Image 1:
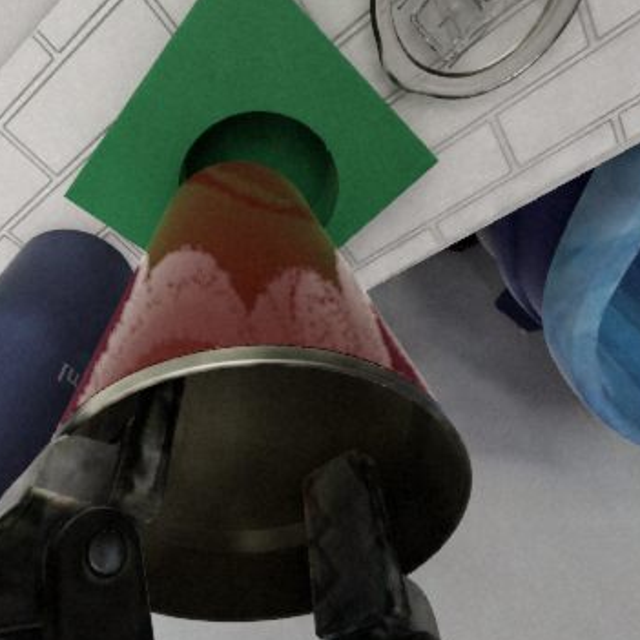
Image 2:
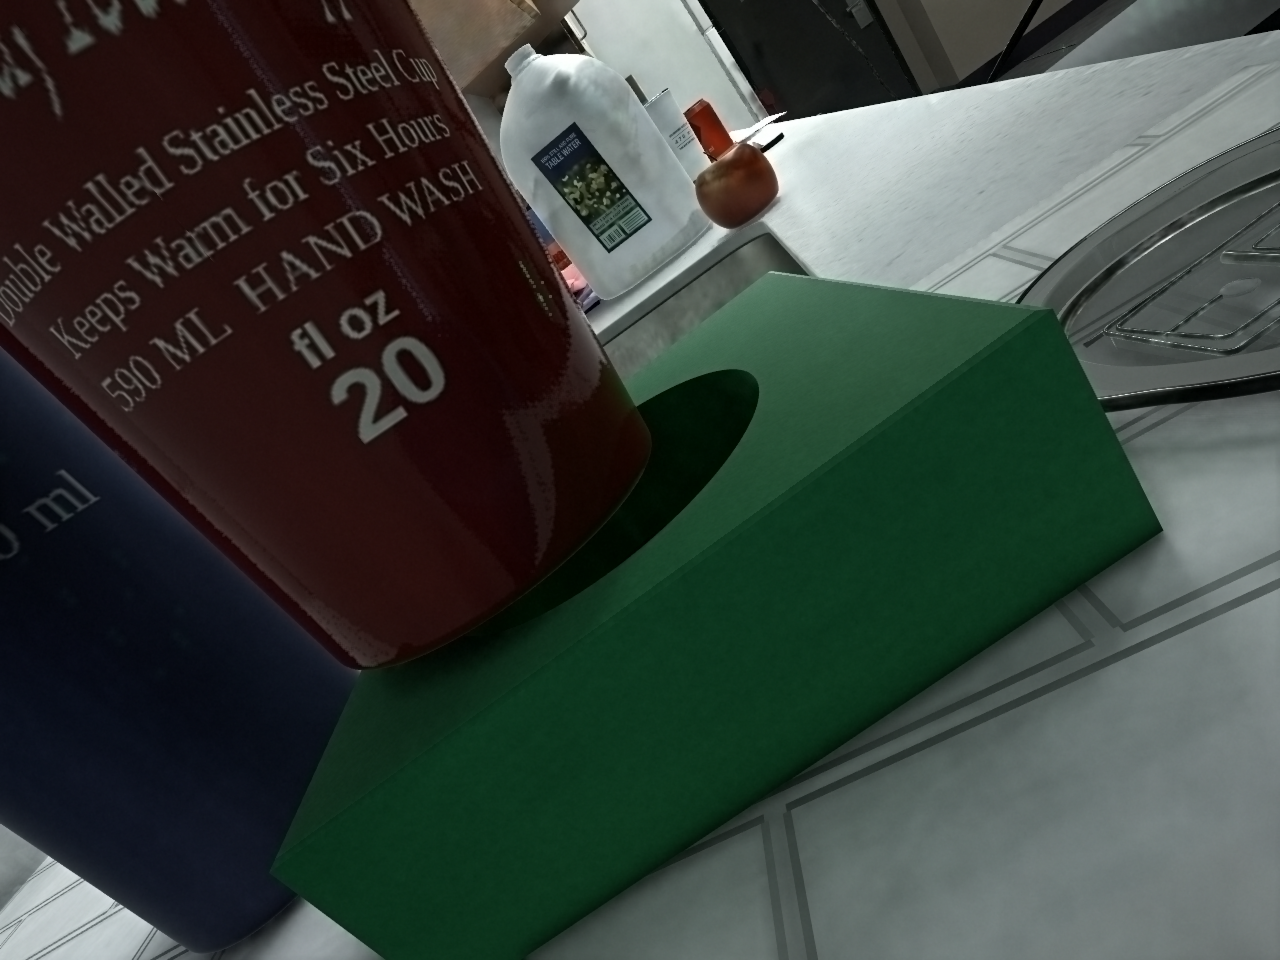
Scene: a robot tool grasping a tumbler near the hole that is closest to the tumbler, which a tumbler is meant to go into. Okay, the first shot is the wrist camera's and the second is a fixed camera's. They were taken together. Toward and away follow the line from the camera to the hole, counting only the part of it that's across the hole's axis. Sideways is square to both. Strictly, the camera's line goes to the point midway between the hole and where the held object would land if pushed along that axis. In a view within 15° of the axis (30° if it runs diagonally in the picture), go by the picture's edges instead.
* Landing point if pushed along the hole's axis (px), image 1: (238, 227)
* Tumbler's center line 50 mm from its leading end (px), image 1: (241, 287)
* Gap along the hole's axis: 4.8 mm
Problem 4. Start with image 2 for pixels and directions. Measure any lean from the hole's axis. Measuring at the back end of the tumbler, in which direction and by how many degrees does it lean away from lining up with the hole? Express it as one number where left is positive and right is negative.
-5°
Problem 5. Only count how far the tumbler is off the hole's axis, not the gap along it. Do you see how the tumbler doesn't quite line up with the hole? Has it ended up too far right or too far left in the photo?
It's ended up too far left.
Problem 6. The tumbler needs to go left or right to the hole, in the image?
Right
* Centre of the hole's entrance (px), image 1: (258, 194)
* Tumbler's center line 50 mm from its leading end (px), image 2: (326, 311)
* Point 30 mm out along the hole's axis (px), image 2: (494, 367)
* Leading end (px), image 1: (238, 232)
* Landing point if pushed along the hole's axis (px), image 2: (517, 555)
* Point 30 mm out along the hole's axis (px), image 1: (260, 224)
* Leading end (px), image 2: (501, 538)
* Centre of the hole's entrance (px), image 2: (595, 489)
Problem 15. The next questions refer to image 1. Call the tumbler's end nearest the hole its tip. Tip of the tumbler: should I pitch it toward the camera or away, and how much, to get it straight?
Toward, 4°
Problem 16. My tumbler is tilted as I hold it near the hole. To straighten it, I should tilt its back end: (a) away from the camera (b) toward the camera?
a
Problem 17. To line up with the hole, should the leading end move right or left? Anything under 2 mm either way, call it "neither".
Right
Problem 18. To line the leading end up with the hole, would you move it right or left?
Right
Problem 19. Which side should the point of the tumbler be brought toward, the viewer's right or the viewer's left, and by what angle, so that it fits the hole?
The viewer's right, 3°
